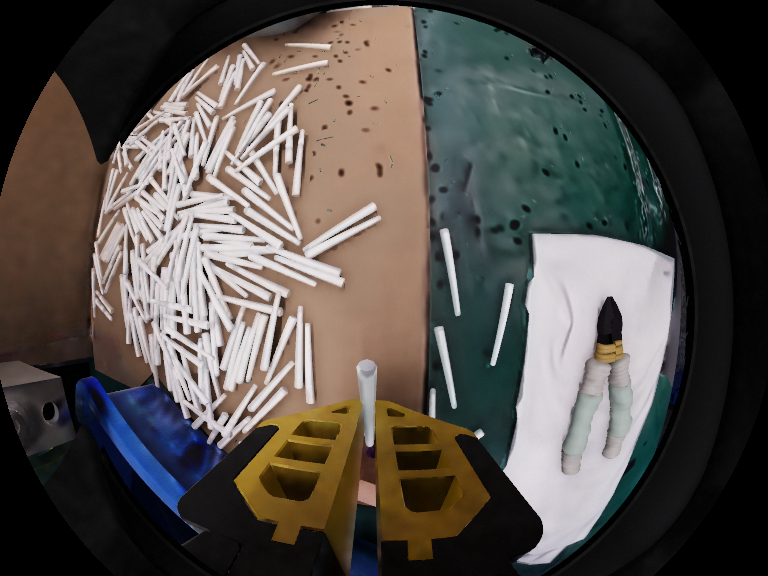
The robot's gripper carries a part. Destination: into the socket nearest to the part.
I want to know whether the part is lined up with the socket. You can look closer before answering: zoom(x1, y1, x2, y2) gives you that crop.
zoom(330, 390, 430, 490)
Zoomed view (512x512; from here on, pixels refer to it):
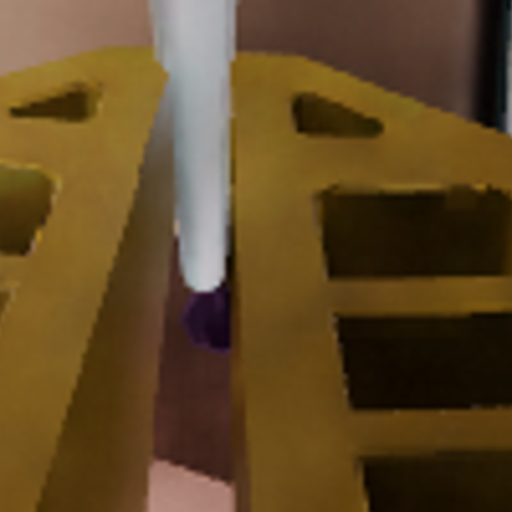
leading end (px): (204, 277)
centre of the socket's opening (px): (221, 318)
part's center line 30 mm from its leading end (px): (196, 86)
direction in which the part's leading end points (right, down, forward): [-0.02, 0.85, 0.52]
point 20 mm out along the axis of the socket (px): (193, 215)
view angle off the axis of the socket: 25°
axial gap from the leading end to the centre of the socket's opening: 9 mm
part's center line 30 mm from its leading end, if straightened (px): (152, 83)
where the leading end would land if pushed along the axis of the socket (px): (216, 322)
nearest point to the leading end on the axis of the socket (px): (209, 274)
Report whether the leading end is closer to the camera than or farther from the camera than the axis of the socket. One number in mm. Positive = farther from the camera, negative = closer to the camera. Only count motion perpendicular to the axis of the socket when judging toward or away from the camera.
0
